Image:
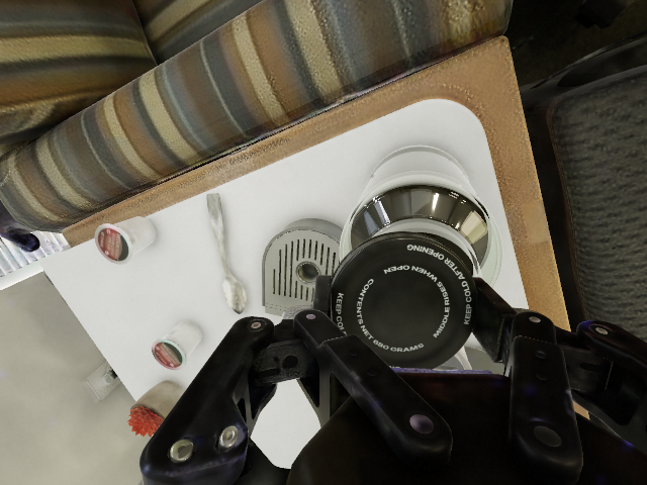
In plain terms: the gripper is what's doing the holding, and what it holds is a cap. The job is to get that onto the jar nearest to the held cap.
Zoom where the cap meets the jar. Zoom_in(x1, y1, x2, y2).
zoom_in(220, 130, 510, 420)
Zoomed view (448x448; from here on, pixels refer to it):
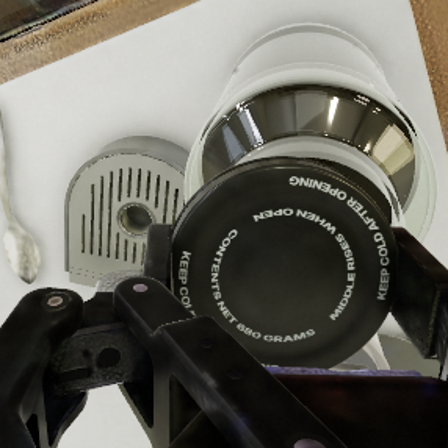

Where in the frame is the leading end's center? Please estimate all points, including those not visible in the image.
(276,265)

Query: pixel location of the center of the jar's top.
(303,239)

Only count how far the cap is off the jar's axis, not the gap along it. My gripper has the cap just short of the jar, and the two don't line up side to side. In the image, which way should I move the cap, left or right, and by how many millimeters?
Right, 8.0 mm

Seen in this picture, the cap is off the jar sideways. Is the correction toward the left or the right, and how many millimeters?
Toward the right, 8.0 mm

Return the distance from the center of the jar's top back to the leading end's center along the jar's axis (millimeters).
12.2 mm

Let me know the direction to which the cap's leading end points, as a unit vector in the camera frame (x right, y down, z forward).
[0.02, -0.20, 0.98]

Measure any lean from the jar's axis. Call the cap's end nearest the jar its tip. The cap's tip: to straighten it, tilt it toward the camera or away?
Toward, by 11°.

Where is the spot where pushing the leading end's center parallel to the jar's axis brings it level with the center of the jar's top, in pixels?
(278,244)

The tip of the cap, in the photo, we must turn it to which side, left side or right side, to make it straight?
right

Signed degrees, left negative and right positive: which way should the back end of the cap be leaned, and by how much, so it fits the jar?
-13°

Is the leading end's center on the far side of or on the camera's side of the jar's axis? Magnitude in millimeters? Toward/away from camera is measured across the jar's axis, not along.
far side, 2.6 mm

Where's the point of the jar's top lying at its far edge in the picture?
(300,317)

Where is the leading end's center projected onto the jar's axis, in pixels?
(304,259)

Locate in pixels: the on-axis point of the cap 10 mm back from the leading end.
(283,278)
